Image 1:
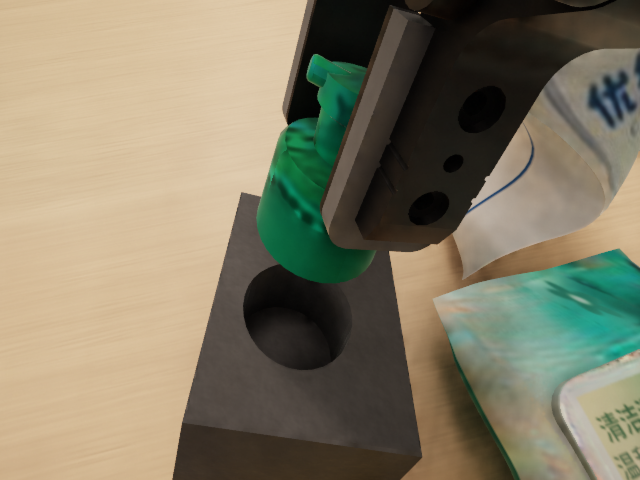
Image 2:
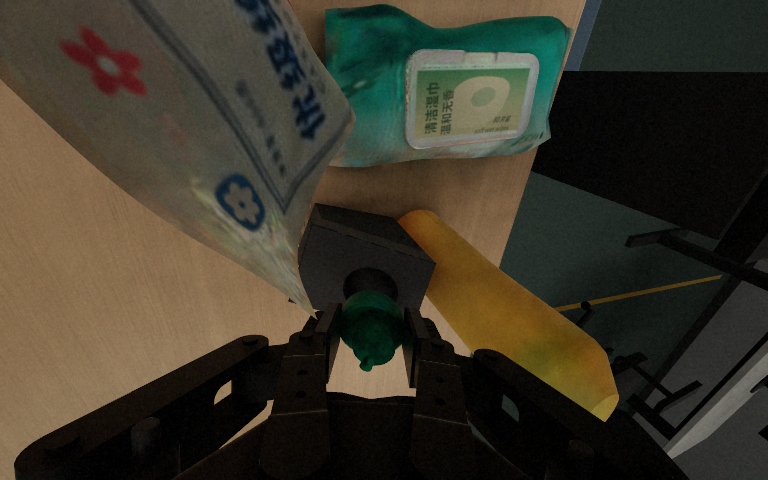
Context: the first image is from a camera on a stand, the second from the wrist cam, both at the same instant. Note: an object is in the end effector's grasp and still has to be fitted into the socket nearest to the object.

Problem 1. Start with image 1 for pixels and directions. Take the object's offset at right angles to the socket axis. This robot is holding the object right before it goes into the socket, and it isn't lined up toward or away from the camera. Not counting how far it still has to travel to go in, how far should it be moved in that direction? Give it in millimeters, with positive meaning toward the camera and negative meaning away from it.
-3 mm
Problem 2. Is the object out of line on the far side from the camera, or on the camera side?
On the camera side, 3 mm.
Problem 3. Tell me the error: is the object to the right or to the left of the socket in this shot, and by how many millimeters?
To the left, 3 millimeters
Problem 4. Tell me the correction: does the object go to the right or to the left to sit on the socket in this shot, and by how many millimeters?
To the right, 3 millimeters
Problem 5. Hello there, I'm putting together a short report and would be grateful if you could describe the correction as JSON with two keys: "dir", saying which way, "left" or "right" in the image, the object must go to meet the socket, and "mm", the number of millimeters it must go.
{"dir": "right", "mm": 3}
